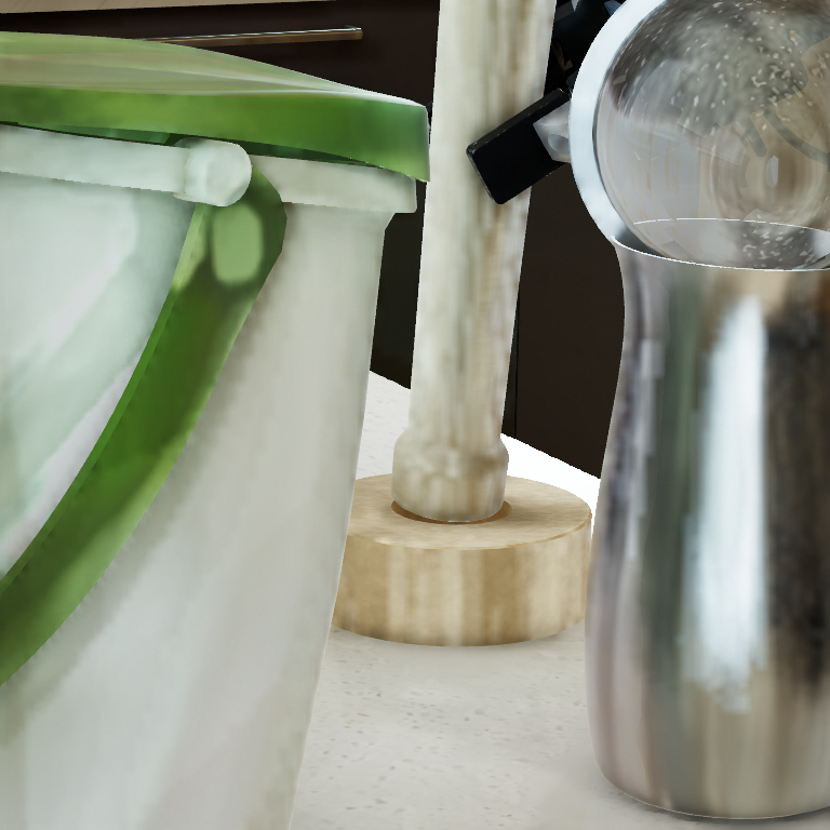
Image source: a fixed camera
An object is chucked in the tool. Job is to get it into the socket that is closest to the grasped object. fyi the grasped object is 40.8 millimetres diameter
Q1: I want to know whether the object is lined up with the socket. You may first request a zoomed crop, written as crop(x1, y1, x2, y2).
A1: crop(170, 140, 660, 630)
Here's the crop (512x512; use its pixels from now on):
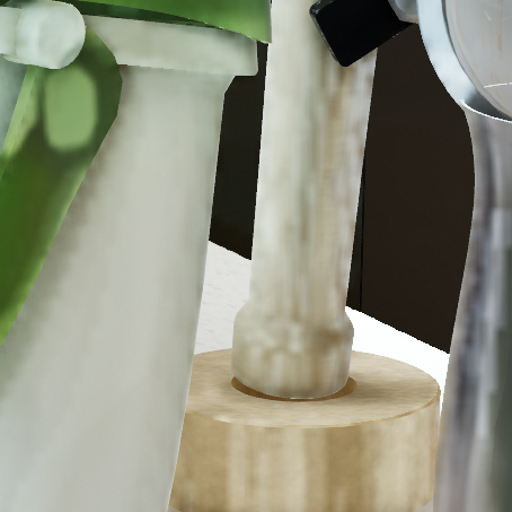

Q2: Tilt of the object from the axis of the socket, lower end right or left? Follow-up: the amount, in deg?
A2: 4.3° left

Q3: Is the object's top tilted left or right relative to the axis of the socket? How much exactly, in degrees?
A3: 4.3° right

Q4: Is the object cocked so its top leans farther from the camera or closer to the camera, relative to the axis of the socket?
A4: closer

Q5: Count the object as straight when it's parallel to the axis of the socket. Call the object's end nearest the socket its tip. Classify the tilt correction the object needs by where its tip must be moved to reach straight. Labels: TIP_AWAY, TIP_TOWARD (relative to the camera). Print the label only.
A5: TIP_TOWARD
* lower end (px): (288,376)
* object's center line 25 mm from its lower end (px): (296,306)
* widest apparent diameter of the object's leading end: 117 px
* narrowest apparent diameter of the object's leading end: 47 px
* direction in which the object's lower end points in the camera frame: [-0.09, 0.93, 0.37]
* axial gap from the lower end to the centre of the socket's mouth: 2.8 mm
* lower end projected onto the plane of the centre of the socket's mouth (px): (288,384)
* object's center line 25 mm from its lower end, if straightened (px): (290,303)
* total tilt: 8.4°
